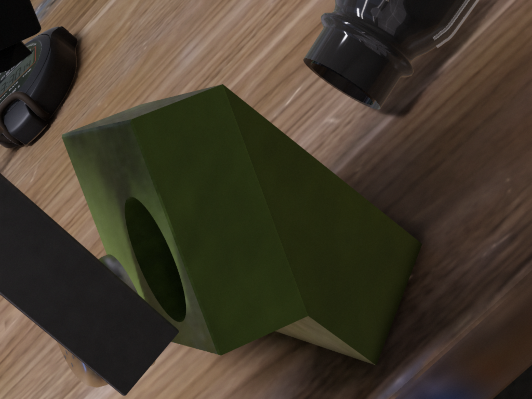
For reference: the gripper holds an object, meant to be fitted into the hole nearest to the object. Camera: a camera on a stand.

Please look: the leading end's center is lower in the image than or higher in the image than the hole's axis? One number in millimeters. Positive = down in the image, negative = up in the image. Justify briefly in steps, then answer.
Leading end at [129, 309], hole at [154, 259]
Gap along the axis ≈ 11.4 mm
Pushed straight in, it lands at [166, 294]
Its miss has a component of 36.2 px down in the image
Scale that way ≈ 3.54 px/mm
Offset = 36.2 / 3.54 = 10.2 mm
Final answer: 10.2
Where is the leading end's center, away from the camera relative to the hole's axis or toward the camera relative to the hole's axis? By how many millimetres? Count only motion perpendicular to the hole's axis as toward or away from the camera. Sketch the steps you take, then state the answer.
Leading end at [129, 309], hole at [154, 259]
Gap along the axis ≈ 11.4 mm
Pushed straight in, it lands at [166, 294]
Its miss has a component of 3.0 px away from the camera
Scale that way ≈ 0.9 px/mm
Offset = 3.0 / 0.9 = 3.3 mm
Final answer: away, 3.3 mm
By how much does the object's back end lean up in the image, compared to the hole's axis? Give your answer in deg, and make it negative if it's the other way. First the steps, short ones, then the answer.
Leading end at [129, 309]
10 mm back along its center line: [97, 323]
If it were straight, that would be at [97, 323]
The difference has a component of 0.5 px up in the image
At about 3.59 px/mm, that's 0.5 / 3.59 = 0.1 mm
Its back end leans asin(0.1 / 10) = 1° that way, so its leading end points down in the image
Final answer: 1
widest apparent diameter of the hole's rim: 135 px
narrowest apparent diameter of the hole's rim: 35 px
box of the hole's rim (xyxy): [124, 196, 185, 322]
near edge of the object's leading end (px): [143, 305]
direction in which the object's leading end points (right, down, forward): [0.87, -0.35, 0.33]
